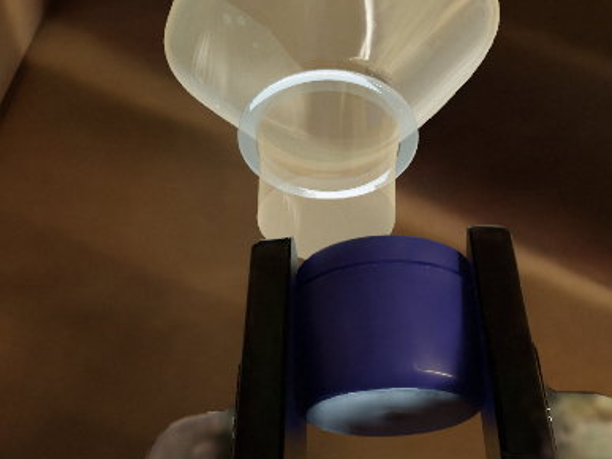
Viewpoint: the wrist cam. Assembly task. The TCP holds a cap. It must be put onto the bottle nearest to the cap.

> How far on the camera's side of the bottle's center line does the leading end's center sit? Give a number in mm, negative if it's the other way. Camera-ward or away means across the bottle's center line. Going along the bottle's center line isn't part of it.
-6.0
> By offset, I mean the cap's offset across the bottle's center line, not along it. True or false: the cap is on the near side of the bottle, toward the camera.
False
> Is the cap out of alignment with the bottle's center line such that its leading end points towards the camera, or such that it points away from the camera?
Towards
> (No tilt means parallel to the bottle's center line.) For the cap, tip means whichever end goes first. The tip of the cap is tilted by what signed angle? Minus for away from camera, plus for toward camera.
+10.3°
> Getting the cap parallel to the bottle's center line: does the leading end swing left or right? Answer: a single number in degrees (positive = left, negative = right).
-0.9
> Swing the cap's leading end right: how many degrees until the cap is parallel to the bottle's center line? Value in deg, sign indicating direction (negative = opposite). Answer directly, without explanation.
0.9
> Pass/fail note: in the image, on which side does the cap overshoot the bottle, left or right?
Right
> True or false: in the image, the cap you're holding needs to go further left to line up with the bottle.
True
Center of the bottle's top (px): (326, 220)
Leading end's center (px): (383, 273)
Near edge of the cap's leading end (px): (385, 232)
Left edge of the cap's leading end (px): (294, 276)
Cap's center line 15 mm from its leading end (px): (388, 366)
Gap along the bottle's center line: 6.4 mm
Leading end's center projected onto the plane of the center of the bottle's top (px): (381, 241)
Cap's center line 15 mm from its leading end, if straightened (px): (387, 359)
